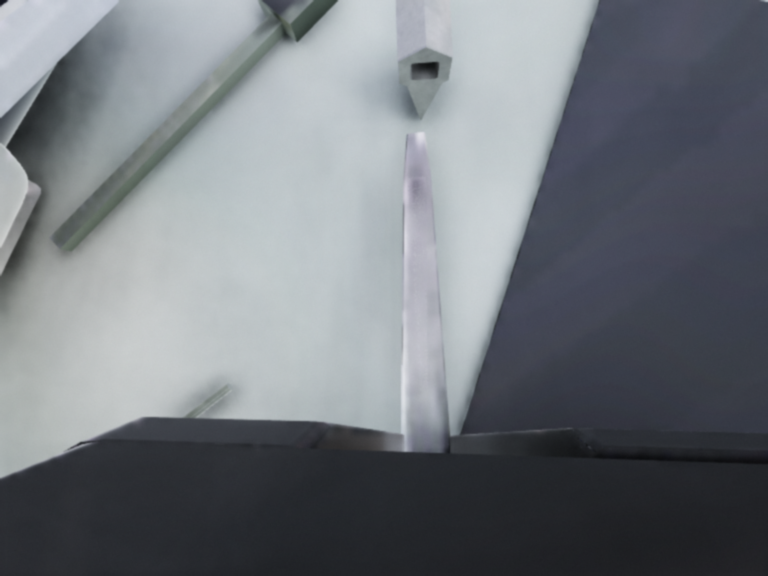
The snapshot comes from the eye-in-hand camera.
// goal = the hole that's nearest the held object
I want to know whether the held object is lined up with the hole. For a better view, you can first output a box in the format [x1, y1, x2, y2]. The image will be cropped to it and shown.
[310, 10, 510, 210]
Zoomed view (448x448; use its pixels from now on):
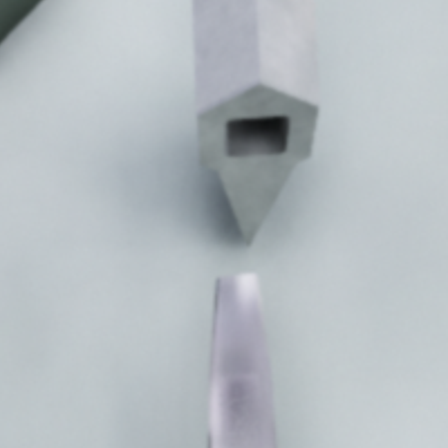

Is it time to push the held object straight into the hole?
No. Tilt the held object's back end 5° away from the camera, pivoting on its leading end. Roll it 4° clockwise, as seen from its back end. Move the held object 4 mm right. Then guide it straight in.

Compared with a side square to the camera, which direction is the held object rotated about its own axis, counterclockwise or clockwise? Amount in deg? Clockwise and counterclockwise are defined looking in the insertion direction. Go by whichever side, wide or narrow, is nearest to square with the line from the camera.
counterclockwise, 1°
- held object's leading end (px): (237, 285)
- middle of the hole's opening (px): (256, 137)
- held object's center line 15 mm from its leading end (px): (240, 380)
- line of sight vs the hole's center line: 51°
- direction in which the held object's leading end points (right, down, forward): [-0.01, -0.98, 0.21]

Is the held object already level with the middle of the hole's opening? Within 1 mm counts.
no
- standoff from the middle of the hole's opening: 23 mm
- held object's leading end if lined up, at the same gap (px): (262, 283)
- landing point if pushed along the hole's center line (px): (231, 139)
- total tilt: 5°
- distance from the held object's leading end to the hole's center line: 4 mm
